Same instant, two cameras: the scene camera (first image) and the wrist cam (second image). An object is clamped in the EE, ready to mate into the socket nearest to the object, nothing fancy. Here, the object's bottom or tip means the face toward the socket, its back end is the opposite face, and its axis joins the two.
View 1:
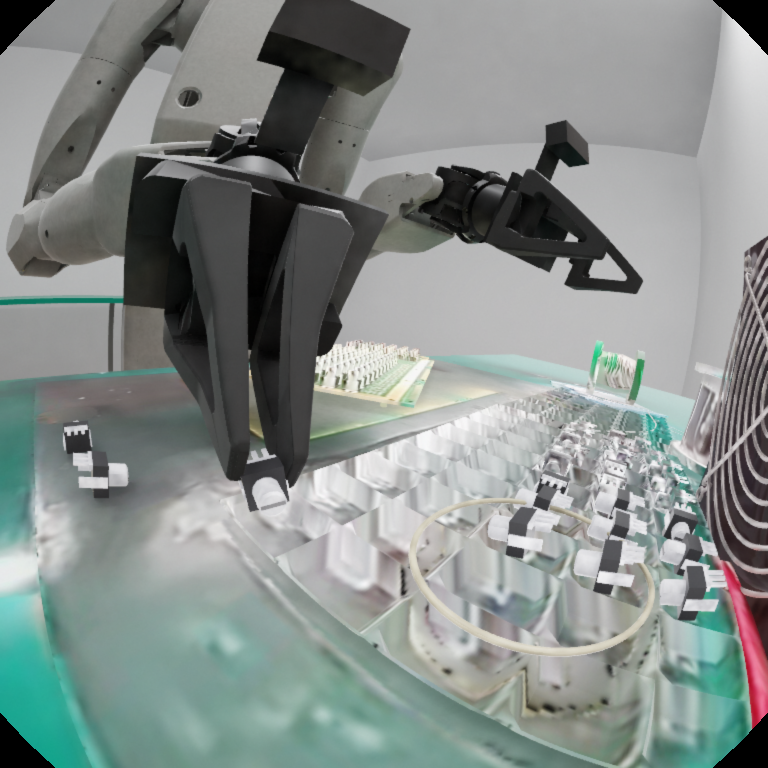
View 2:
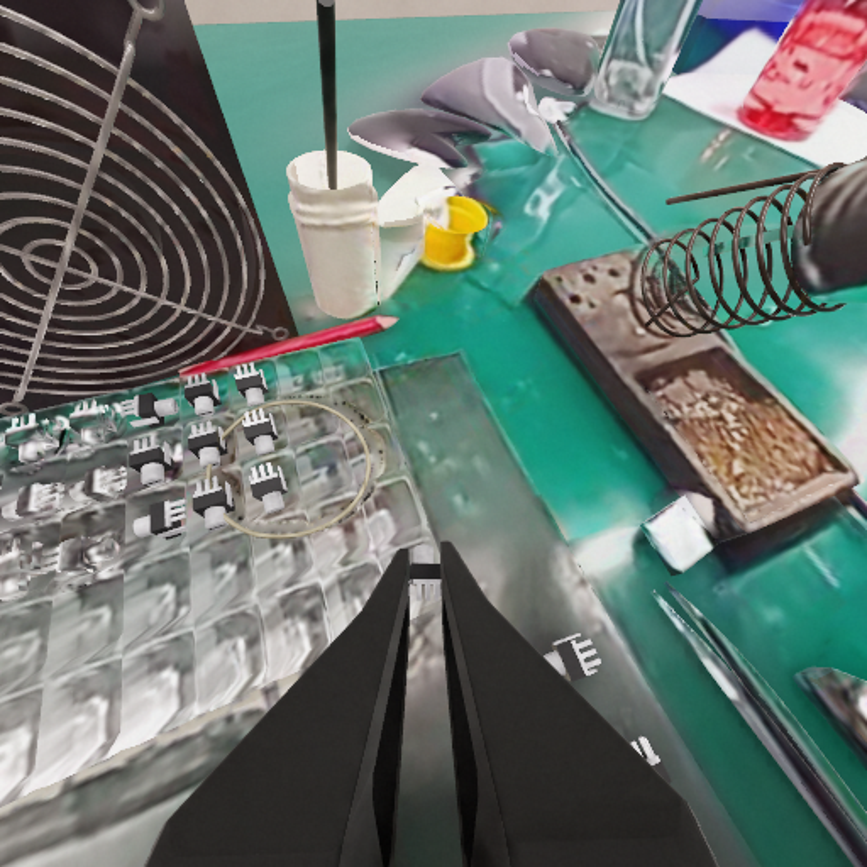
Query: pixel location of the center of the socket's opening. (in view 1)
(277, 514)

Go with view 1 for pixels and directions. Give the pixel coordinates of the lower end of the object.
(267, 501)

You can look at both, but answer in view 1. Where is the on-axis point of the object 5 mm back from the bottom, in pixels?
(263, 483)

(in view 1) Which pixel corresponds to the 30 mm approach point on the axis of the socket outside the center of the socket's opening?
(283, 388)

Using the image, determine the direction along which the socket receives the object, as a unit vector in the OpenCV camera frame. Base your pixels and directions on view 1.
[-0.14, 0.97, 0.20]

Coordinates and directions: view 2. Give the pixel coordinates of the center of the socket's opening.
(414, 572)

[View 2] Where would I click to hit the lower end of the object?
(420, 577)

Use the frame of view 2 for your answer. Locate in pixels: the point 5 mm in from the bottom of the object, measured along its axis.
(424, 574)

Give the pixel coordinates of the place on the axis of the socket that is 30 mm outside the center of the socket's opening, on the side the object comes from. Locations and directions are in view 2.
(416, 551)

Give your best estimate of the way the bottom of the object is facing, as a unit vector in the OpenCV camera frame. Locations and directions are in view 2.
[-0.25, 0.52, 0.82]

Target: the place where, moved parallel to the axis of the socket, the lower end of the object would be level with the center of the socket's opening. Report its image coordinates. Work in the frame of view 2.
(420, 578)

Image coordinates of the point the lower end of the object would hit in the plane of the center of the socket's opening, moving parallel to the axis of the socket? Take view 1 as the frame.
(267, 510)

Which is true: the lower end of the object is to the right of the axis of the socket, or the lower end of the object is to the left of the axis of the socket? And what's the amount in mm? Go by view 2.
right, 2 mm

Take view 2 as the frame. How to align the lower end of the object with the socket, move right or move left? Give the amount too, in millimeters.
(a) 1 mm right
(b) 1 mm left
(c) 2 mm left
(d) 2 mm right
c

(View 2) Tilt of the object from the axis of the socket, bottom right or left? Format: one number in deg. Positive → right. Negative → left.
-11

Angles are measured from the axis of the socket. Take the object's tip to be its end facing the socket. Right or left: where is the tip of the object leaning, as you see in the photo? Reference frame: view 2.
left

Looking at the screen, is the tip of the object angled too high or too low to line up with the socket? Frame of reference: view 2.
Too low

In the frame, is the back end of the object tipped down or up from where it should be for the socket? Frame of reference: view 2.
up

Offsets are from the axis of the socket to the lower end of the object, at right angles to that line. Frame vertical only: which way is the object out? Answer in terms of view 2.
Toward the bottom

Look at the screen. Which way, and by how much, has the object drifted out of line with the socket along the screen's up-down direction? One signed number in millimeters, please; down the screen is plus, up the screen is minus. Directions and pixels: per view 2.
+2 mm
